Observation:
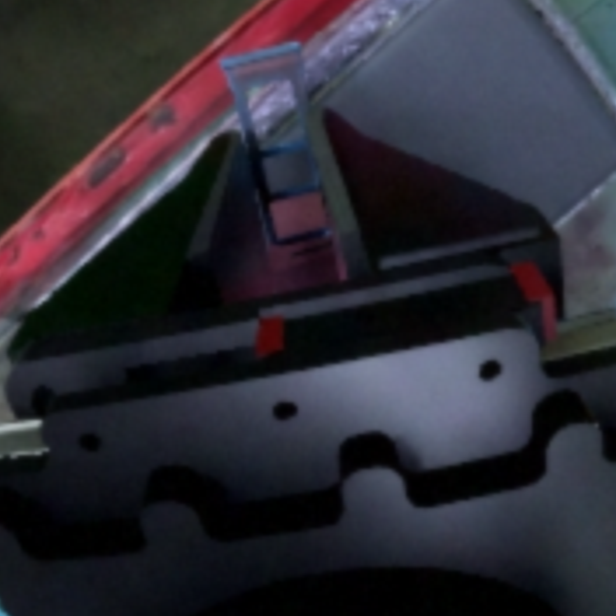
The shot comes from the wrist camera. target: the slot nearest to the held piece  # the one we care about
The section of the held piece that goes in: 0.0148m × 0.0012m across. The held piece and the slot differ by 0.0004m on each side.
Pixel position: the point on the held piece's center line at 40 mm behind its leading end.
(261, 60)
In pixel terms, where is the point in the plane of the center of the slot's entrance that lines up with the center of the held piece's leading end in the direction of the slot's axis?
(305, 244)
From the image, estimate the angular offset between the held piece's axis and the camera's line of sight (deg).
70 deg
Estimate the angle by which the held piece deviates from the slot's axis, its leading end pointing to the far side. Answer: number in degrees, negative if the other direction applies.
-3
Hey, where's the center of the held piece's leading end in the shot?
(304, 240)
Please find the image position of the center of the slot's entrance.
(330, 243)
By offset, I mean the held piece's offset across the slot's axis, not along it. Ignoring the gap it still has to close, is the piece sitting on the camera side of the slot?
No
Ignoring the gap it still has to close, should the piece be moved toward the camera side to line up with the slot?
Yes
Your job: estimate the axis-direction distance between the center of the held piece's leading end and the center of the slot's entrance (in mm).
0.8 mm
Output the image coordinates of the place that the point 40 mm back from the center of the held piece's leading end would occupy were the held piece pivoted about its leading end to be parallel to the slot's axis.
(243, 68)
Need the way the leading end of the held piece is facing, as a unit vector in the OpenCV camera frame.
[0.23, 0.91, 0.35]
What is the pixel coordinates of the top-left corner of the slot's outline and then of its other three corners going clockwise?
(295, 252), (365, 230), (366, 234), (295, 256)
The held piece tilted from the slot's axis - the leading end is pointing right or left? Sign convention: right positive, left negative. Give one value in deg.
-6
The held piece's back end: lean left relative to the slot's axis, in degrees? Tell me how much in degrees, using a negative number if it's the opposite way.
-6
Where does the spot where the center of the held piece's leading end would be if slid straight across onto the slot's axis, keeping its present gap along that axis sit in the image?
(329, 240)
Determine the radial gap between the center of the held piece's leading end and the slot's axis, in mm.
6.6 mm
